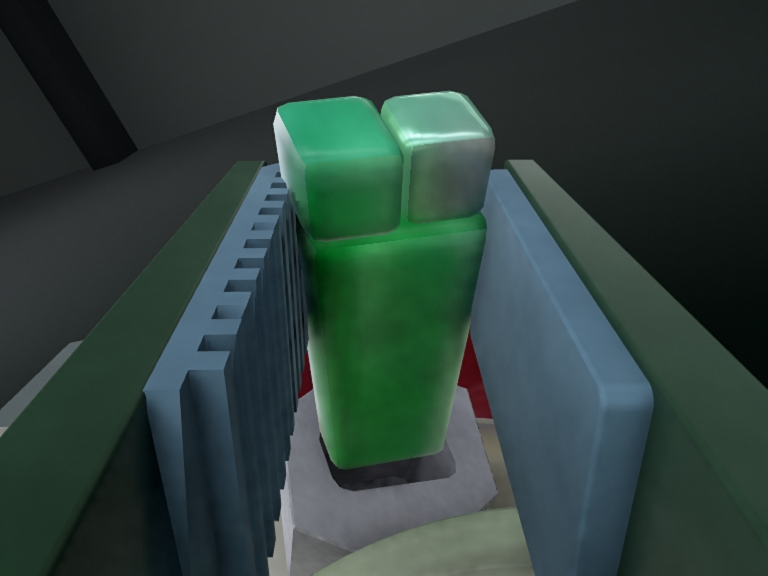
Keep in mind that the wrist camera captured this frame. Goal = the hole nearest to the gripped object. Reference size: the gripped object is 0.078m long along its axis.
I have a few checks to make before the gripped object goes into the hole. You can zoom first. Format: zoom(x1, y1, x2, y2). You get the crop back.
zoom(150, 106, 620, 576)
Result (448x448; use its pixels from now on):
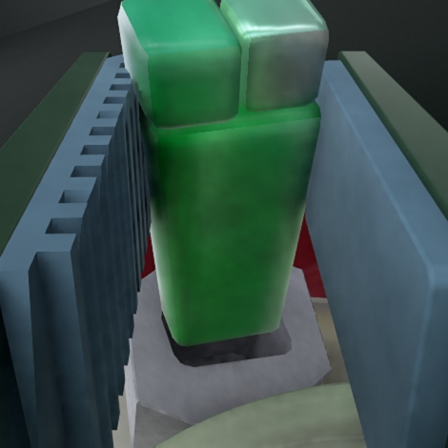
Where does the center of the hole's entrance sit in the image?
(226, 329)
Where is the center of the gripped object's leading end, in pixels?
(220, 319)
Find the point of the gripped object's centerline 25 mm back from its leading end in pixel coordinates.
(224, 260)
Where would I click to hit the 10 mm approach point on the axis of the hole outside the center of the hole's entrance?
(233, 310)
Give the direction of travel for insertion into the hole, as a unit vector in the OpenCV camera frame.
[-0.13, 0.58, 0.80]
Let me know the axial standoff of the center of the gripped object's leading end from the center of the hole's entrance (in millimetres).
3.2
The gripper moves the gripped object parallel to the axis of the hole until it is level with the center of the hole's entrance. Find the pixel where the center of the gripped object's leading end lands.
(218, 325)
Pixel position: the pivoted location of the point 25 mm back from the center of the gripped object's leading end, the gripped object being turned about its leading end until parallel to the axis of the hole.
(239, 261)
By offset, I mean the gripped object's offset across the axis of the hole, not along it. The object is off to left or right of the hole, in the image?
Left
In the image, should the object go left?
No
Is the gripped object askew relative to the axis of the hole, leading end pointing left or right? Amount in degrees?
6° right
